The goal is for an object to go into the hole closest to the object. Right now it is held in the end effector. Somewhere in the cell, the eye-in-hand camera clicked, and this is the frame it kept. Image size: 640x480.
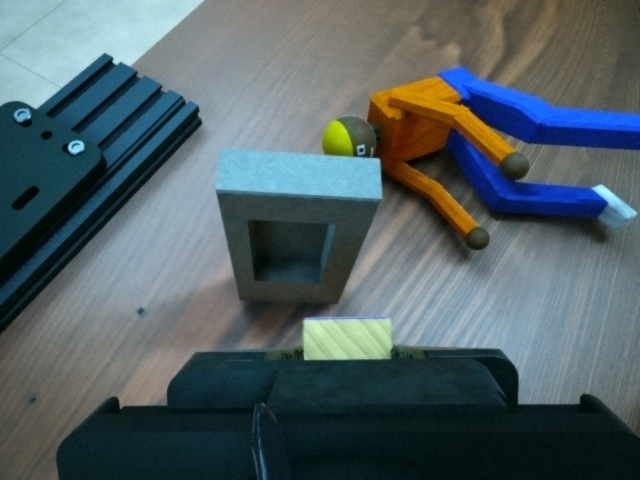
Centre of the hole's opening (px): (289, 256)
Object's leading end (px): (348, 336)
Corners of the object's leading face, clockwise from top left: (302, 317), (391, 315), (383, 351), (317, 352)
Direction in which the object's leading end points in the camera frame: [0.00, -0.91, 0.42]
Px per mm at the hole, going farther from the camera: 0.9
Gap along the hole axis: 32.6 mm
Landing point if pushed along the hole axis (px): (347, 264)
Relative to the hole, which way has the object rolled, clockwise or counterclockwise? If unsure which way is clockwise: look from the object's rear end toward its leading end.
Counterclockwise
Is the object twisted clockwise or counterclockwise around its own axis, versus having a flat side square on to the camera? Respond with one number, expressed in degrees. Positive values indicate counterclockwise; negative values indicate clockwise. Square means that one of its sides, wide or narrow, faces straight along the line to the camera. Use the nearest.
1
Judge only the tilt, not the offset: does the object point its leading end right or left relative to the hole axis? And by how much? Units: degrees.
0°
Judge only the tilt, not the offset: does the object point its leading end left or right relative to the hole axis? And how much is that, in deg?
0°
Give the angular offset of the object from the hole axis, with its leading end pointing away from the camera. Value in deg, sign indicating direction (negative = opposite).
-1
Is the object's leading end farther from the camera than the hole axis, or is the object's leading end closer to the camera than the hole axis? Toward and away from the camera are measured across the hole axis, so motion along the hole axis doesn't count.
Farther
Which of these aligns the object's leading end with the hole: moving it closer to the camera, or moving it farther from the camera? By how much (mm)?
7.9 mm closer
